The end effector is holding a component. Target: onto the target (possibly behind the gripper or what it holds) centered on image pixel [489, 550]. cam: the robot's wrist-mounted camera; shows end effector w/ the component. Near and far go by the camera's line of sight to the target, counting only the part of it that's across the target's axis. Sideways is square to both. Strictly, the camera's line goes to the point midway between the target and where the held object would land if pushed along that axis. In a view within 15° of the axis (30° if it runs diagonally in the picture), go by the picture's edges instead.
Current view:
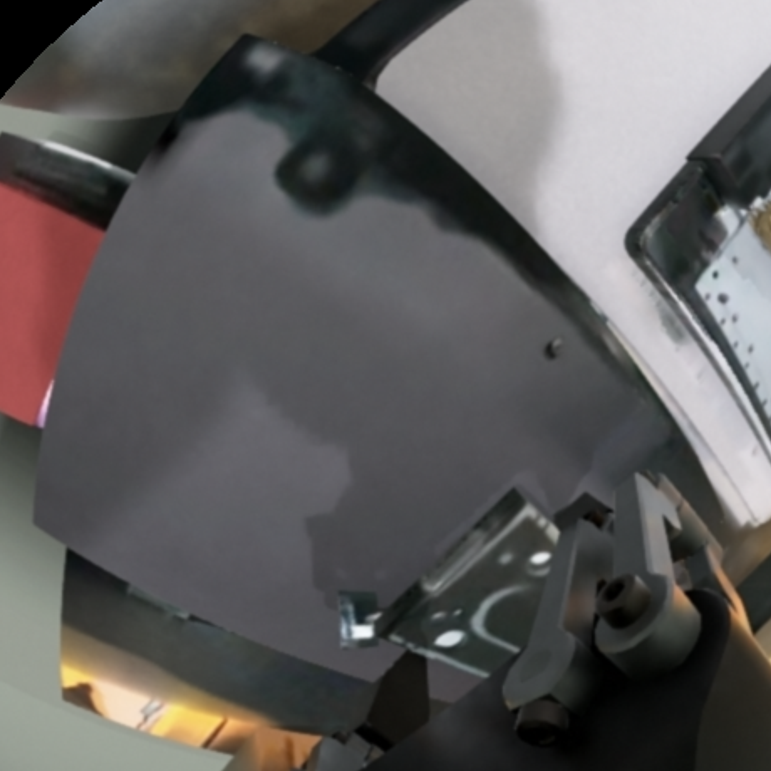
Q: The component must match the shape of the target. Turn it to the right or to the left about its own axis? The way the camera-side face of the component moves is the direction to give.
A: left
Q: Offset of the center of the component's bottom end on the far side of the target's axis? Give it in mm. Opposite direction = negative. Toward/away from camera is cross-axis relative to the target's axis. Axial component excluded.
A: 31
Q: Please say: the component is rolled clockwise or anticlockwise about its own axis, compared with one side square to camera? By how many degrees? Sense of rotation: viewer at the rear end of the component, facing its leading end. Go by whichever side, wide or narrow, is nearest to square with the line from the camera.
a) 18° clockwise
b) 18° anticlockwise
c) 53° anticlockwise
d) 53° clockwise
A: b
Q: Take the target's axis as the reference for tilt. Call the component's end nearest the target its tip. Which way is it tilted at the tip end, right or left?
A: left
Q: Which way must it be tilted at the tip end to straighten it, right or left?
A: right
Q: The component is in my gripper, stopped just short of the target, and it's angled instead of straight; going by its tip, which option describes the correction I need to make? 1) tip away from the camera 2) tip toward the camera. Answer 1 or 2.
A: 2
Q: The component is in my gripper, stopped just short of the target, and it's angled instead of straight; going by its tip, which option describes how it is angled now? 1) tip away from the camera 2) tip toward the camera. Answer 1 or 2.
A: 1
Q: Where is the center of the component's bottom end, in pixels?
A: (515, 608)
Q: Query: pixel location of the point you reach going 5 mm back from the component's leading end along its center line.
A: (519, 616)
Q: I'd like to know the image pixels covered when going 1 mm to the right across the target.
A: 2.7
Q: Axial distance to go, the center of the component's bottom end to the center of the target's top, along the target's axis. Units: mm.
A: 7 mm
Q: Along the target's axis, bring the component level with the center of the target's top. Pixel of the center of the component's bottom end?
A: (509, 597)
